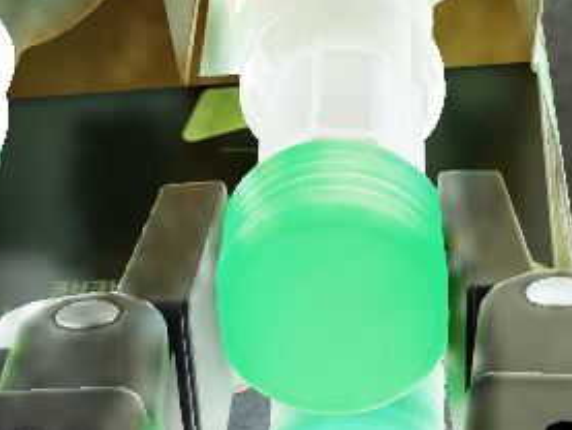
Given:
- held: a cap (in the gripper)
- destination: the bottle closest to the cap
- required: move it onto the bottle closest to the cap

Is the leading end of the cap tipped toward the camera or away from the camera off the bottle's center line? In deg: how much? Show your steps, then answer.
If it were straight, the cap would be seen about 45° from end-on
It's seen about 28° from end-on
Its tail end leans 45 - 28 = 17° toward the camera, so its leading end points away from the camera
Answer: 17° away
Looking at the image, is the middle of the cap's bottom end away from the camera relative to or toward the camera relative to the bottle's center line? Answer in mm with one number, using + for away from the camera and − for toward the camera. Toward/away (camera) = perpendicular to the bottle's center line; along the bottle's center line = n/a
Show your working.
Leading end at (335, 235), bottle at (338, 190)
Gap along the axis ≈ 7.6 mm
Pushed straight on, it lands at (336, 188)
Its miss has a component of 1.5 px toward the camera
Scale that way ≈ 6.32 px/mm
Offset = 1.5 / 6.32 = 0.2 mm
Answer: -0.2
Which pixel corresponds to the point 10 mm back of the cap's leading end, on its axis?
(333, 280)
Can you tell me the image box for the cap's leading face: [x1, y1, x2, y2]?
[224, 132, 449, 330]
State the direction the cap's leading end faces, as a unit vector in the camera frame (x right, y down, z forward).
[0.11, -0.52, 0.85]
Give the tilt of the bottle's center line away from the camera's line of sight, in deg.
43
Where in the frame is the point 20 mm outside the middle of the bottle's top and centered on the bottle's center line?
(335, 320)
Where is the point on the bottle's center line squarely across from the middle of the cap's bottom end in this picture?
(337, 237)
